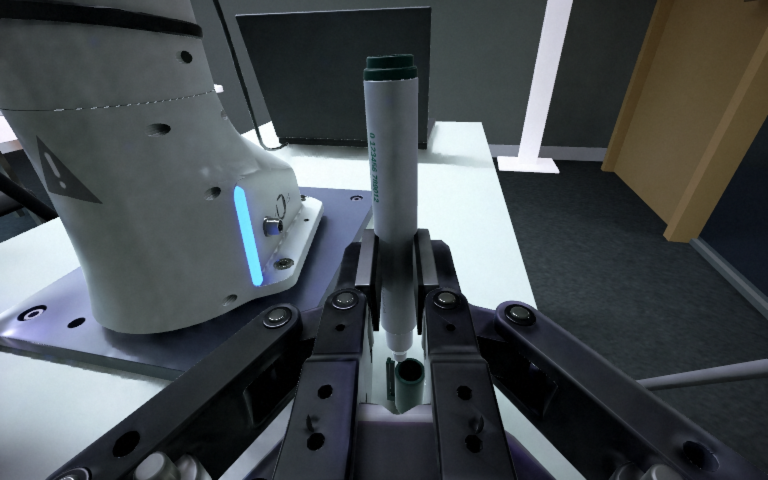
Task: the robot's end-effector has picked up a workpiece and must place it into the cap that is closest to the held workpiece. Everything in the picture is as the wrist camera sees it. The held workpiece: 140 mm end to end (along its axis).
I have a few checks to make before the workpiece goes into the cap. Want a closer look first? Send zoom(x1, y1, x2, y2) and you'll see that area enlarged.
zoom(340, 300, 460, 420)
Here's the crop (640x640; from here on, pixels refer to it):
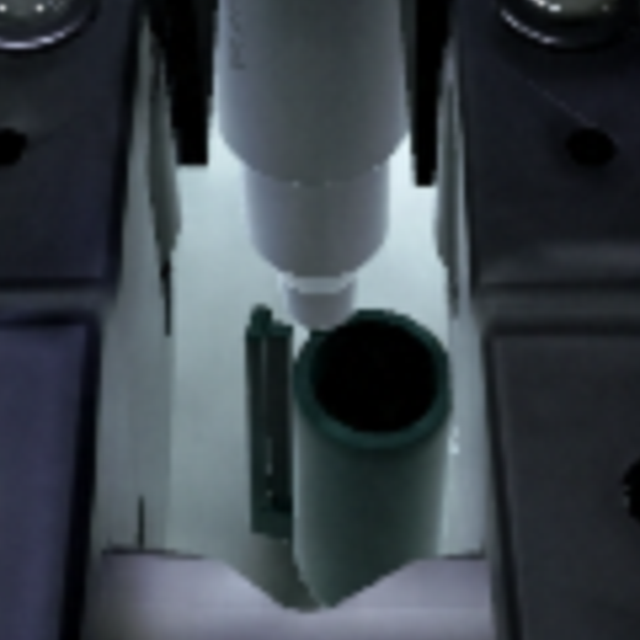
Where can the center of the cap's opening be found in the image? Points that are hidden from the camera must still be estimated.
[374, 375]
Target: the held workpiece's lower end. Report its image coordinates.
[320, 327]
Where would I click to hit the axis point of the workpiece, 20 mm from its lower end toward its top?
[316, 187]
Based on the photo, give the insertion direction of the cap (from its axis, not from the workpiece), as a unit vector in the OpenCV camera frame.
[0.03, 0.85, 0.53]
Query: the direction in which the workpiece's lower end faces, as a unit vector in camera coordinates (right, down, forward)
[0.05, 0.85, 0.52]
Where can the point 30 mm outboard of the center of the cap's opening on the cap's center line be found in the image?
[377, 182]
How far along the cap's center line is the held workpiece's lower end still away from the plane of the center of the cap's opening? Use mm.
16 mm
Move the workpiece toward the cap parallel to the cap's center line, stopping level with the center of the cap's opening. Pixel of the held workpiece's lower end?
[321, 429]
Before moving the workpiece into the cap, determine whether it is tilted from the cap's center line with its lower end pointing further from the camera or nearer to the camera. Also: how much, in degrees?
0°
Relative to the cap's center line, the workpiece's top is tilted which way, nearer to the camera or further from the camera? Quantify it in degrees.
0°
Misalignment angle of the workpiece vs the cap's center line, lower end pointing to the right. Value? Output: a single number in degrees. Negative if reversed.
1
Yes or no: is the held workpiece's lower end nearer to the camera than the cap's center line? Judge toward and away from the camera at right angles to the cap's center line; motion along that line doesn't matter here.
yes
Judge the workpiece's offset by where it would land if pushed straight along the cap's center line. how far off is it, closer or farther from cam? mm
closer, 7 mm
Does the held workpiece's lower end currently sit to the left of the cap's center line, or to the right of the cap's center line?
left
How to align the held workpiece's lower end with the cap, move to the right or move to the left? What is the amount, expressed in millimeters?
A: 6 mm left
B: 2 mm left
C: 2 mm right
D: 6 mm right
D
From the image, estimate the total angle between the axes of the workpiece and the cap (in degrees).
1
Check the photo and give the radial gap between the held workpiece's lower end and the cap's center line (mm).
9
